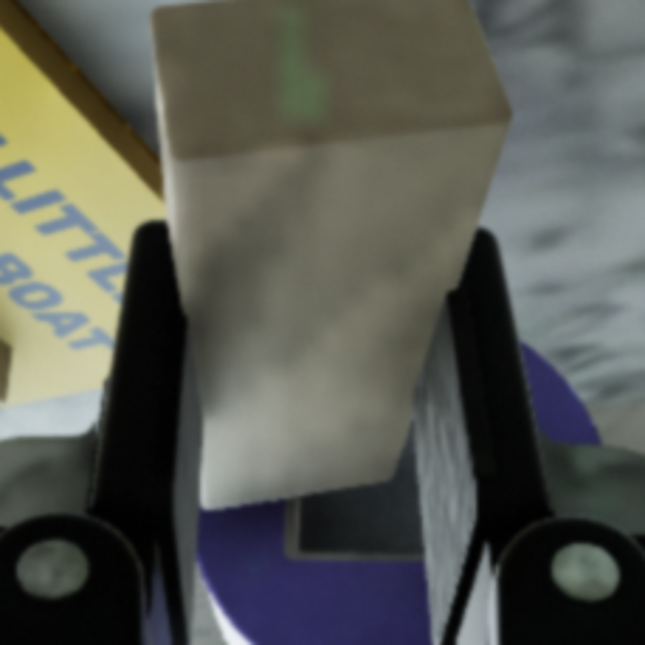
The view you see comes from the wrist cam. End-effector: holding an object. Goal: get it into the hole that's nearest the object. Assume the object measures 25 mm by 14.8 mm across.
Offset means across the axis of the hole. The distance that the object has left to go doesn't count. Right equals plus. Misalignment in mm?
-15.4 mm

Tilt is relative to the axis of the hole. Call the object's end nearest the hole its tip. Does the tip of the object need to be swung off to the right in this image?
Yes.

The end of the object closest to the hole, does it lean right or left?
It leans left.

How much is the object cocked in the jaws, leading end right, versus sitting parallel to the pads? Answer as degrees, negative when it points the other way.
0

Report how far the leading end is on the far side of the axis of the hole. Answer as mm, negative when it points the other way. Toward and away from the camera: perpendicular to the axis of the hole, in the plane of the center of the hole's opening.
4.5

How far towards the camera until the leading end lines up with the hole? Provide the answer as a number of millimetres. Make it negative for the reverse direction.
4.5

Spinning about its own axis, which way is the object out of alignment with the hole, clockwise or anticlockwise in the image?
It's out anticlockwise.

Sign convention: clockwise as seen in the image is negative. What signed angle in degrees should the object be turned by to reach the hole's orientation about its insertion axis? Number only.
-12

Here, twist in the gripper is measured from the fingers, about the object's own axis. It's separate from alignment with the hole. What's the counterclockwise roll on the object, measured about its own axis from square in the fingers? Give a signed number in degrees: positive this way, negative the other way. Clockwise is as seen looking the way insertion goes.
11

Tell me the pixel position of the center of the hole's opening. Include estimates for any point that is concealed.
(403, 490)

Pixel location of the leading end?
(288, 445)

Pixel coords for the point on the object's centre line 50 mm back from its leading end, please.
(309, 238)

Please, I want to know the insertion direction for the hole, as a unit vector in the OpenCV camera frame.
[0.01, 0.49, 0.87]

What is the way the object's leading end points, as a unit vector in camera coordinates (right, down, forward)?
[-0.05, 0.50, 0.87]

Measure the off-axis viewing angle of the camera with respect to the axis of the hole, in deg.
20°

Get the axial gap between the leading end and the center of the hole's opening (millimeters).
1.6 mm

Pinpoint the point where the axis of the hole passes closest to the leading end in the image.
(404, 486)

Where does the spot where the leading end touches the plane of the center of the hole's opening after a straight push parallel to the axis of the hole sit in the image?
(288, 449)
